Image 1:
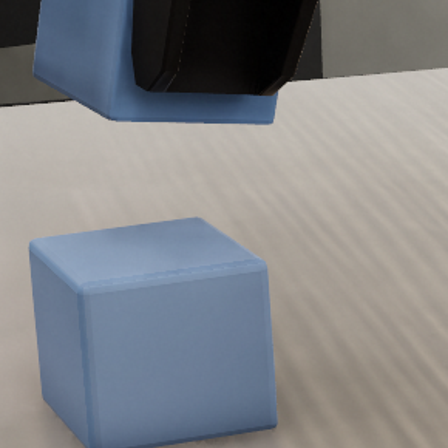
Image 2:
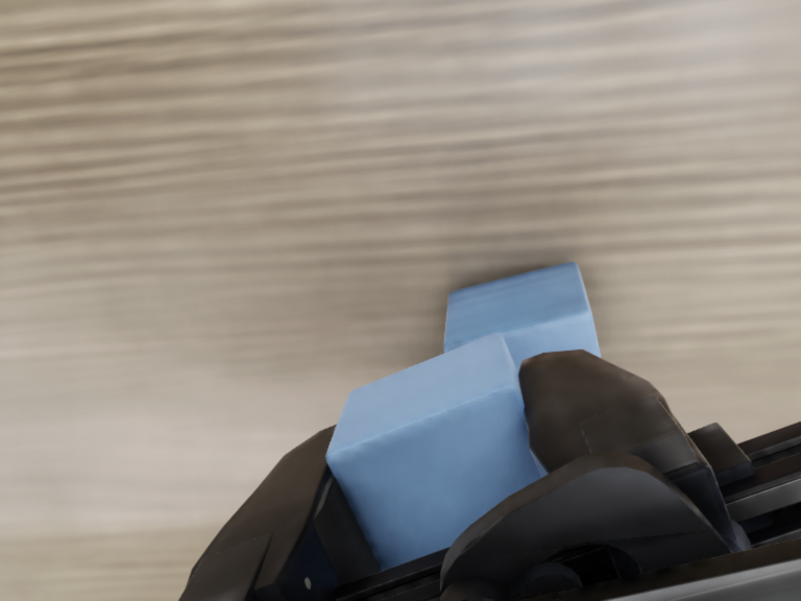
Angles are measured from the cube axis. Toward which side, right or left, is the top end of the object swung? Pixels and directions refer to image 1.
right

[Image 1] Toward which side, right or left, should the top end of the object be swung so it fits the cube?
left

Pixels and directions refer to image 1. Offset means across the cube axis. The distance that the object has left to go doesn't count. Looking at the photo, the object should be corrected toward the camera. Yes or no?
Yes

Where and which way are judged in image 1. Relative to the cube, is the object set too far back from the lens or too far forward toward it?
Too far back from the lens, 15.2 mm.

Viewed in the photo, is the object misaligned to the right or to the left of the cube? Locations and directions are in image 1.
Right

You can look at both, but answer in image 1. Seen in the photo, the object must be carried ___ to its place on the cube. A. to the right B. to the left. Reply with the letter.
B

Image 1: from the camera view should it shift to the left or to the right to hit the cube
to the left
